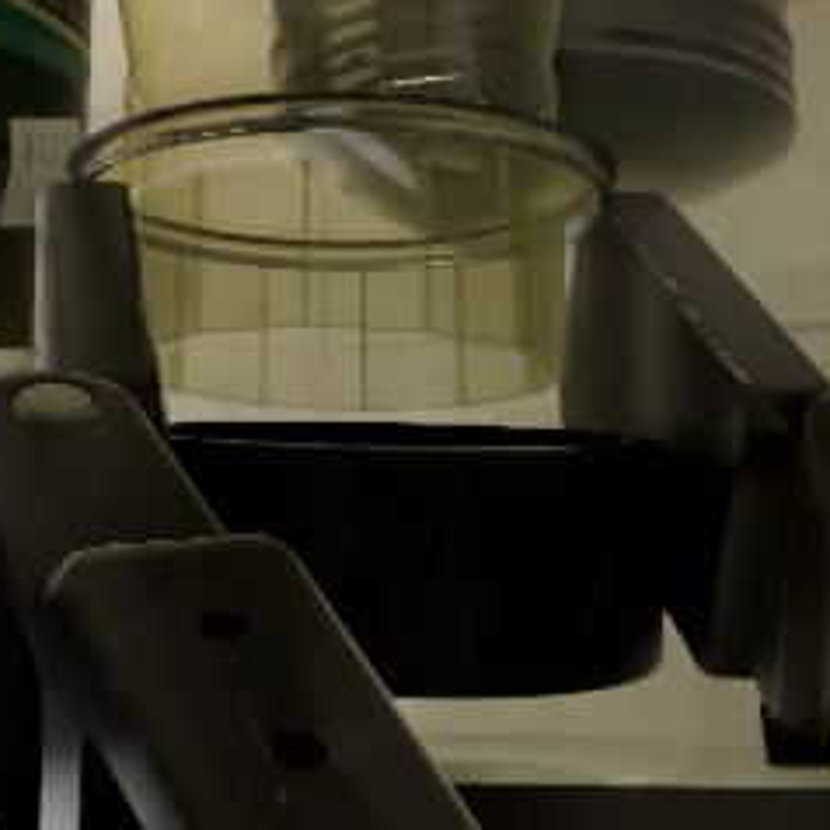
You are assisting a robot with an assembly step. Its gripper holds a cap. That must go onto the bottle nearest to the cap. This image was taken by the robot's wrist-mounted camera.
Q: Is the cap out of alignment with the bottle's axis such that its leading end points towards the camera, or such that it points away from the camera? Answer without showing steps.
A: Towards
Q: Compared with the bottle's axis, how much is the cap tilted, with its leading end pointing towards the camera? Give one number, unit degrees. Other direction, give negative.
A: 12
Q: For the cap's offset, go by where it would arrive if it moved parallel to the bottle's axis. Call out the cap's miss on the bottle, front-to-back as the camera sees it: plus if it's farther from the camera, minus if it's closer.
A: -5 mm
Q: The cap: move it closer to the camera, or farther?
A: Farther
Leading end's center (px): [380, 431]
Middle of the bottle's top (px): [336, 372]
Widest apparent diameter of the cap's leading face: 556 px
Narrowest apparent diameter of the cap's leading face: 28 px
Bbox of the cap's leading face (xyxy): [109, 417, 664, 449]
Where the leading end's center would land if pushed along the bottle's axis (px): [379, 361]
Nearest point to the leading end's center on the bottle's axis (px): [337, 440]
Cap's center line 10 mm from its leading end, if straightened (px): [381, 569]
